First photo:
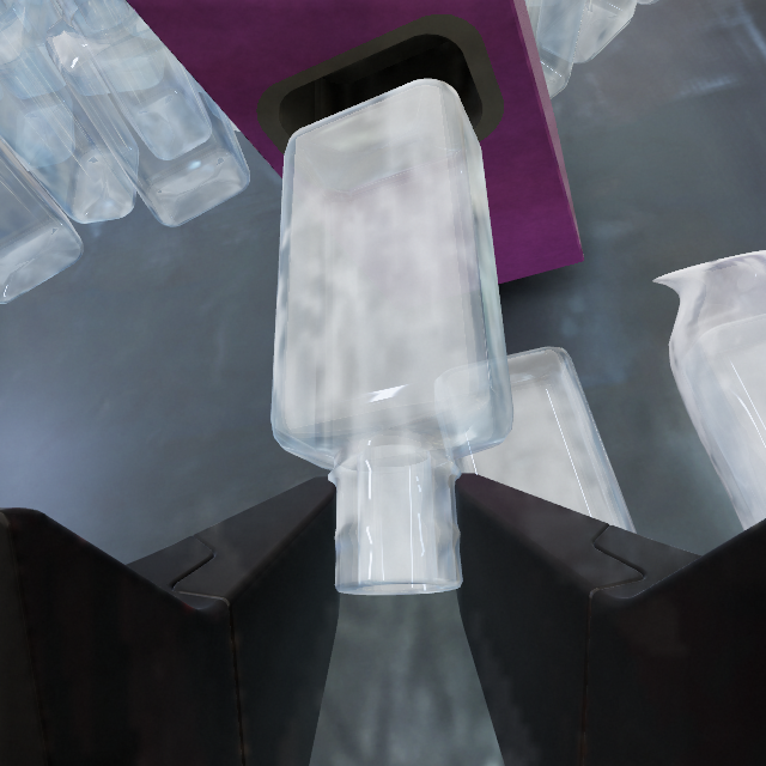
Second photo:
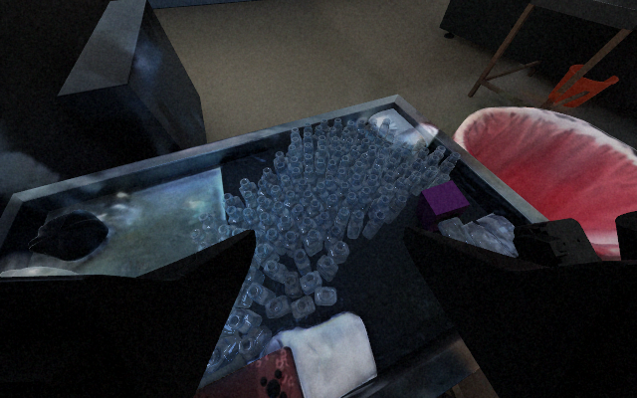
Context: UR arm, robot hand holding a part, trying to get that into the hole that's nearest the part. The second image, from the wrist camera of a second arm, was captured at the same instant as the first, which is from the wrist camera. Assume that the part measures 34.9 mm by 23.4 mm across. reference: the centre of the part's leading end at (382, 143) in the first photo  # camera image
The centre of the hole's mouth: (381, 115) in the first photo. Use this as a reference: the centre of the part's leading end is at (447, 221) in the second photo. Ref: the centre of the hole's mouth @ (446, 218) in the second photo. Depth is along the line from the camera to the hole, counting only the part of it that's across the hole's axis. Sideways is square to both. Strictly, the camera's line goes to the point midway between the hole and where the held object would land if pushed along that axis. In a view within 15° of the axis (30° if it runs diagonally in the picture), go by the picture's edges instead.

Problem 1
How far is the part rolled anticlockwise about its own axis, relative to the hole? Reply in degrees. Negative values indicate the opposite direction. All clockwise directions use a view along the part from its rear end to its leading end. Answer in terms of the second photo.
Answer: 1
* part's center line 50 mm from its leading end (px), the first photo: (390, 381)
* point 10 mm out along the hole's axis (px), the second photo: (450, 223)
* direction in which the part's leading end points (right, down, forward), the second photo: [-0.20, -0.83, 0.53]

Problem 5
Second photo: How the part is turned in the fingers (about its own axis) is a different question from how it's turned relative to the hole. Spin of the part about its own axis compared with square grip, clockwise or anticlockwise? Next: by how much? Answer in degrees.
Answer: anticlockwise, 25°

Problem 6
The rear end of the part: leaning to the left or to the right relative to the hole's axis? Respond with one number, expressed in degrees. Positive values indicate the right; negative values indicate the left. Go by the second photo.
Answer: 0
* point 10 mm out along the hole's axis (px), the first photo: (383, 156)
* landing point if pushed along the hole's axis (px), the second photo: (445, 219)
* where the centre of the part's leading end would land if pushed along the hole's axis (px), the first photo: (381, 128)

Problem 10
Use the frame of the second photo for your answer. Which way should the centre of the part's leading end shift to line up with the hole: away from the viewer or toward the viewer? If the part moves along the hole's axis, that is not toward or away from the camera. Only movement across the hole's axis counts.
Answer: toward
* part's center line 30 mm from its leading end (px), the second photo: (456, 236)
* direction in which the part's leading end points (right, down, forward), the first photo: [-0.03, -0.91, 0.41]
